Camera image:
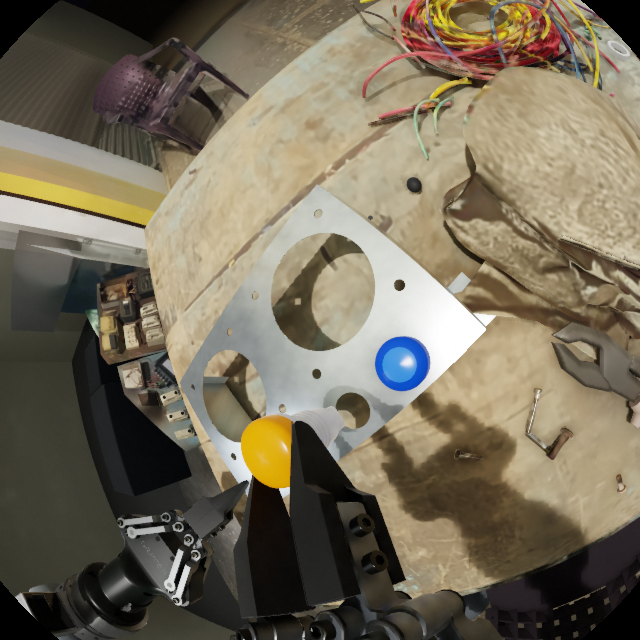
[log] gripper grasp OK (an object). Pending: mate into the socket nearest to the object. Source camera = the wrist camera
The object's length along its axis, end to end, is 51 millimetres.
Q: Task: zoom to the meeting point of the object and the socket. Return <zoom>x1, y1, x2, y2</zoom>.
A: <zoom>220, 340, 390, 510</zoom>
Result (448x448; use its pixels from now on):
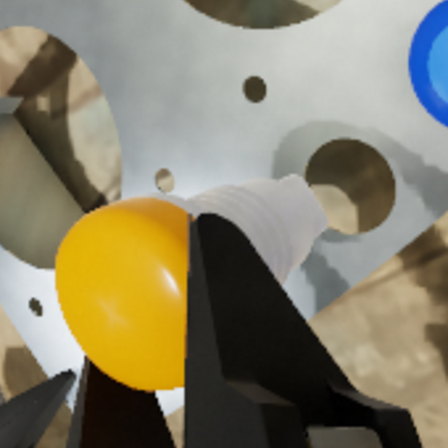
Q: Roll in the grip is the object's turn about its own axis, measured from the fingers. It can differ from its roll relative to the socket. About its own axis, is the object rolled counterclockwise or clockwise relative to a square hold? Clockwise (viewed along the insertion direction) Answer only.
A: Clockwise
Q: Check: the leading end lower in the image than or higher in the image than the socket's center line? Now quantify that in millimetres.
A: Higher, 1.2 mm
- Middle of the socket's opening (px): (348, 187)
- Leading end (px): (290, 212)
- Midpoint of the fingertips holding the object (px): (148, 276)
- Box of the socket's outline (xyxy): [303, 138, 395, 234]
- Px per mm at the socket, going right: 4.3
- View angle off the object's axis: 31.9°
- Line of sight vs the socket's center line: 27.1°
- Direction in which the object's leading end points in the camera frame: [0.48, 0.03, 0.88]
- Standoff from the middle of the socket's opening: 25.3 mm
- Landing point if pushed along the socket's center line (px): (345, 181)
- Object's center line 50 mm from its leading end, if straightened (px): (113, 305)
